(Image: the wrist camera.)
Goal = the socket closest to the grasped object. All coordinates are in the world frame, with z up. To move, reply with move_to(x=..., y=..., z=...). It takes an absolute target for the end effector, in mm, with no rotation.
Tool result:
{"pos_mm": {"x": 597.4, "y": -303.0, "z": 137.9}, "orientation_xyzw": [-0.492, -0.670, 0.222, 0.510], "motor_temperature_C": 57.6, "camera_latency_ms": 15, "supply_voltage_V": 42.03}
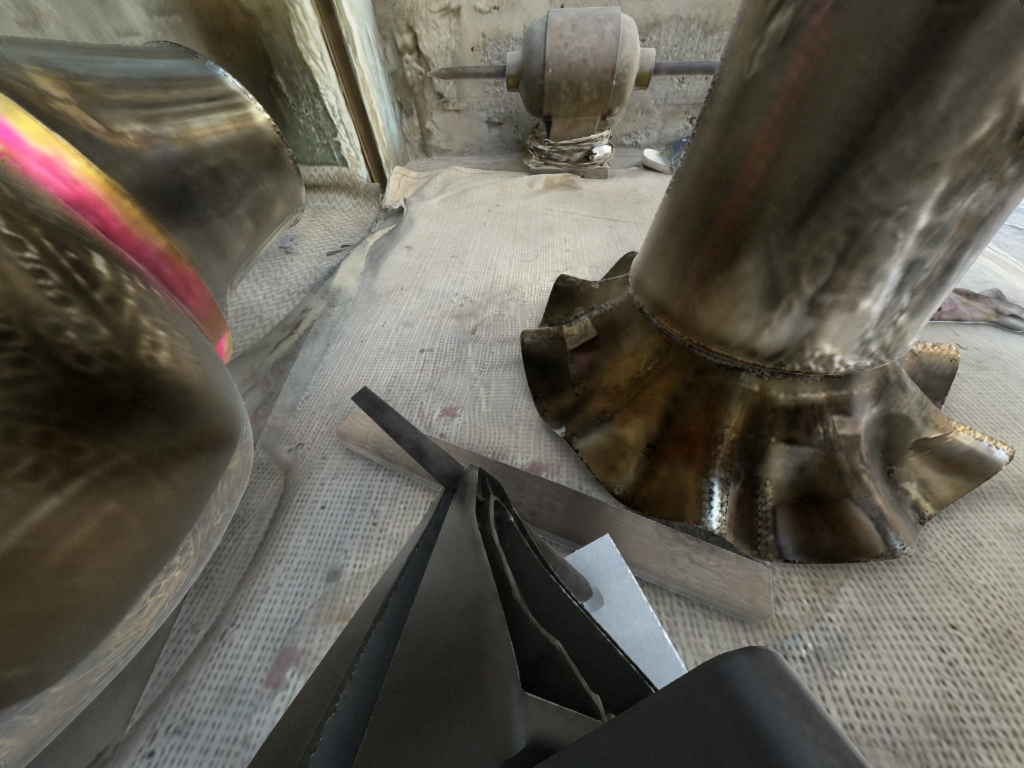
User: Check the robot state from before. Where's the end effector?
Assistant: {"x": 597.4, "y": -303.0, "z": 137.9}
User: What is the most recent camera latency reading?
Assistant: 15 ms
